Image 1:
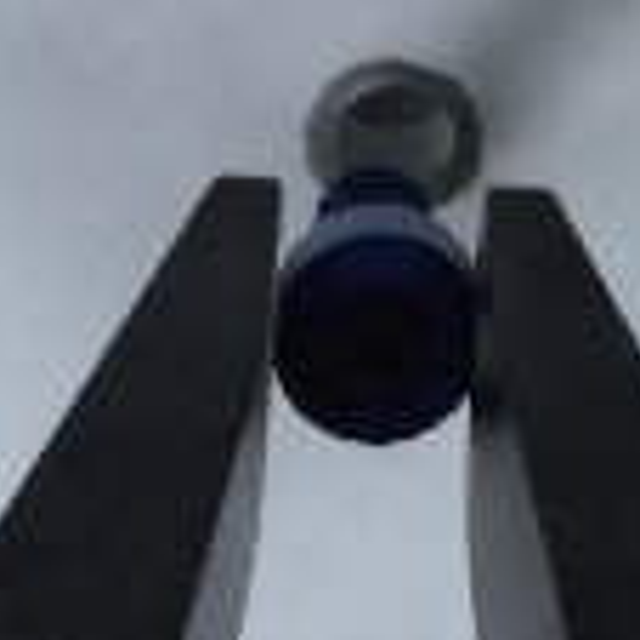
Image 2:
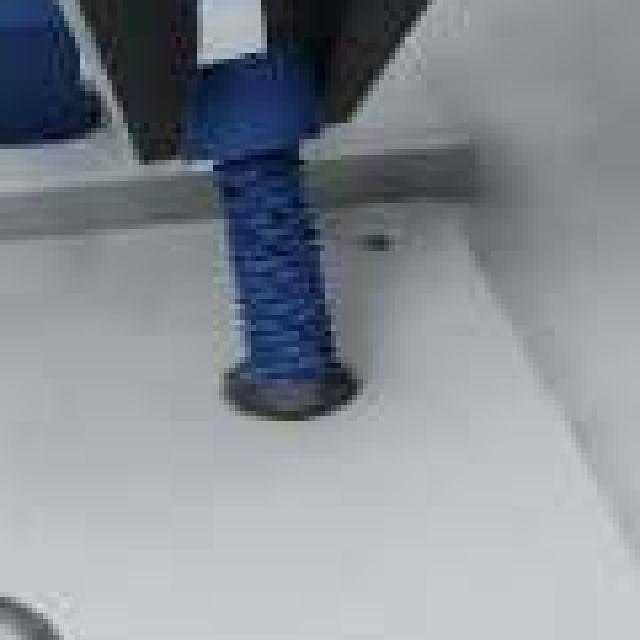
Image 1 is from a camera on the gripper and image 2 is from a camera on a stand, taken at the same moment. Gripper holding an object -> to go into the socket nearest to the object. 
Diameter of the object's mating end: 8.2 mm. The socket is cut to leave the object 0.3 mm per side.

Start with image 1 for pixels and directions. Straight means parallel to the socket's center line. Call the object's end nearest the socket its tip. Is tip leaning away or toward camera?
away
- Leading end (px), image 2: (293, 374)
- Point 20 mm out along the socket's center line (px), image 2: (278, 186)
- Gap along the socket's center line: 4 mm
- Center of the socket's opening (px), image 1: (393, 141)
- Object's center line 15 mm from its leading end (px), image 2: (263, 208)
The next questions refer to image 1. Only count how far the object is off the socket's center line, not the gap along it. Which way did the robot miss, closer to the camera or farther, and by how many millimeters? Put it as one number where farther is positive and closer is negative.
+4 mm
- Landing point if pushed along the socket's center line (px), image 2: (295, 411)
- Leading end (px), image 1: (372, 223)
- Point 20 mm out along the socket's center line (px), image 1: (398, 300)
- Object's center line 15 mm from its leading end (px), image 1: (375, 278)
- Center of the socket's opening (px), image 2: (289, 385)
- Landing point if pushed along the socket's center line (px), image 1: (372, 195)
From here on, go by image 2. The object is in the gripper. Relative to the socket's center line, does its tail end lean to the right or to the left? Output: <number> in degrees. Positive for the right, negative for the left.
-7
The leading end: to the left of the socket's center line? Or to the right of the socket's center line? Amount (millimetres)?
0 mm
